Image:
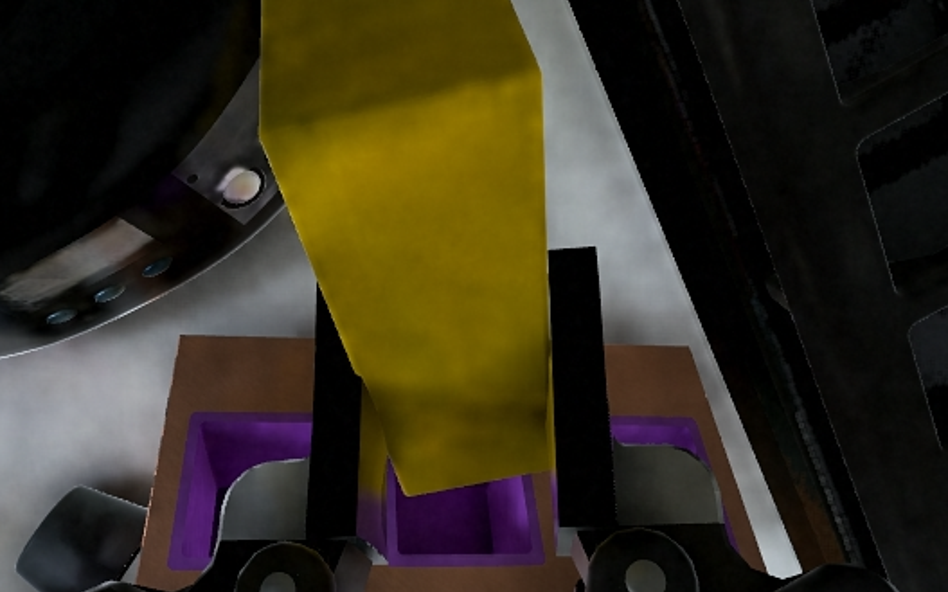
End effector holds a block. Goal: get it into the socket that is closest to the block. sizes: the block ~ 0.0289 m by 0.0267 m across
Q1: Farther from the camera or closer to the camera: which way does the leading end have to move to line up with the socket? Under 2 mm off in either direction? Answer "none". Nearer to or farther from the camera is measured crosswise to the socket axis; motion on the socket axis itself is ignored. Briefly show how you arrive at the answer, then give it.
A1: Leading end at [465, 416], socket at [459, 485]
Gap along the axis ≈ 26.8 mm
Pushed straight in, it lands at [445, 478]
Its miss has a component of 1.5 px farther from the camera
Scale that way ≈ 4.17 px/mm
Offset = 1.5 / 4.17 = 0.4 mm
Answer: none

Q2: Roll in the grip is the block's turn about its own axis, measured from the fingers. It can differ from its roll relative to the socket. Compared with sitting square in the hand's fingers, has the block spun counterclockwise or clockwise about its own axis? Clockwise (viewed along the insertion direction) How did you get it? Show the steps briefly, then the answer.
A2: Across its leading end, its midline runs from [396, 429] to [535, 402]
Square in the fingers, that would run from [395, 420] to [537, 411]
So it's rolled about 9° counterclockwise
Answer: Counterclockwise

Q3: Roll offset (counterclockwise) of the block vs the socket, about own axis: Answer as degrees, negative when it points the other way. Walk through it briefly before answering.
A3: Across its leading end, its midline runs from [396, 429] to [535, 402]
Matched to the socket, that would run from [395, 425] to [536, 406]
So it's rolled about 4° counterclockwise
Answer: +4

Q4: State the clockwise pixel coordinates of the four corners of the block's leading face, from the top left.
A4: [388, 368], [518, 342], [554, 471], [404, 499]

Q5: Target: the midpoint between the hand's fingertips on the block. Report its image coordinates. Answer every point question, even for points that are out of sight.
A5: [456, 295]

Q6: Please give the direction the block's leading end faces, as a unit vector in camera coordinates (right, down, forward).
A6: [0.17, 0.61, 0.78]

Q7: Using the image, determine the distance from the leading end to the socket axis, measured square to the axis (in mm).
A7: 3.5
